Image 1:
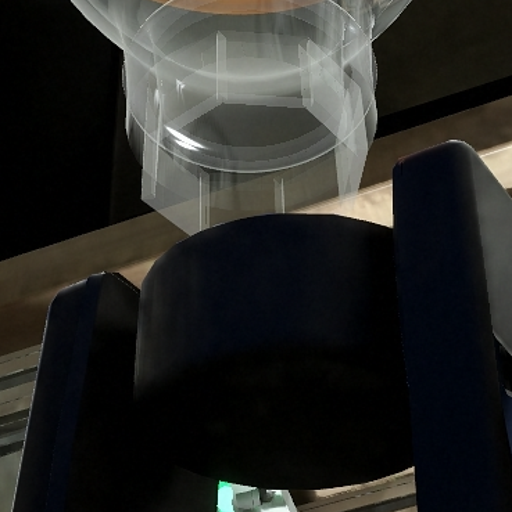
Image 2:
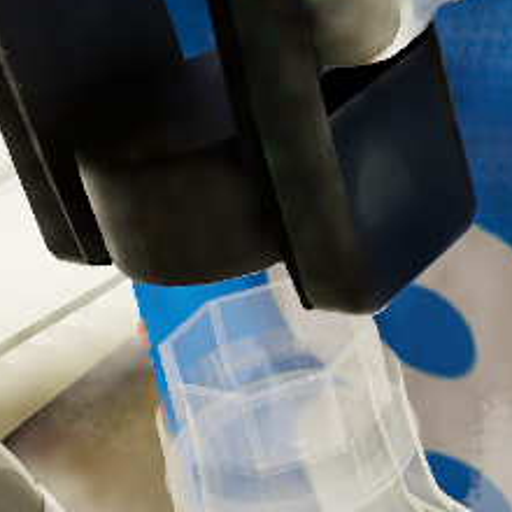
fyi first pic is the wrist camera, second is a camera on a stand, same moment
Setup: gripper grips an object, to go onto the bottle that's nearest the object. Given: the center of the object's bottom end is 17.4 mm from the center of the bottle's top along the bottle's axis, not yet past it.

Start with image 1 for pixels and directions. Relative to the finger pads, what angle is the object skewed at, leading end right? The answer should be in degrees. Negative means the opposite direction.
1
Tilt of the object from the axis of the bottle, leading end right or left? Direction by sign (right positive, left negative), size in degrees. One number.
4
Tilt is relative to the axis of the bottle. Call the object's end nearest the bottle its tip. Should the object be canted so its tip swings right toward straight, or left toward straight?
Left
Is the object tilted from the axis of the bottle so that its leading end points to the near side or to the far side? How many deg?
Near side, 6°
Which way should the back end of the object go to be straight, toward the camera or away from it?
Toward the camera, by 6°.
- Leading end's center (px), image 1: (299, 301)
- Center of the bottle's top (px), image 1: (252, 175)
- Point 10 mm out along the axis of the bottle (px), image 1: (256, 248)
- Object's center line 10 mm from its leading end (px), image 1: (299, 396)
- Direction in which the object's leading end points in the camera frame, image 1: [-0.03, -0.78, 0.62]
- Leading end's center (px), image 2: (251, 207)
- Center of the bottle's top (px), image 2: (265, 335)
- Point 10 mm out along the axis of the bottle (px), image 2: (247, 256)
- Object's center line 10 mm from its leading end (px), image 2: (220, 123)
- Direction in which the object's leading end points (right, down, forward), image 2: [0.27, 0.89, 0.36]
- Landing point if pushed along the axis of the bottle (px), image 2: (283, 348)
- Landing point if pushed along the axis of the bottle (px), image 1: (289, 169)
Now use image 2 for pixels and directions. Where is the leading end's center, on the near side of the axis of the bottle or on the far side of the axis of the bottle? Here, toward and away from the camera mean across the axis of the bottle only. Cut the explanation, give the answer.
Near side
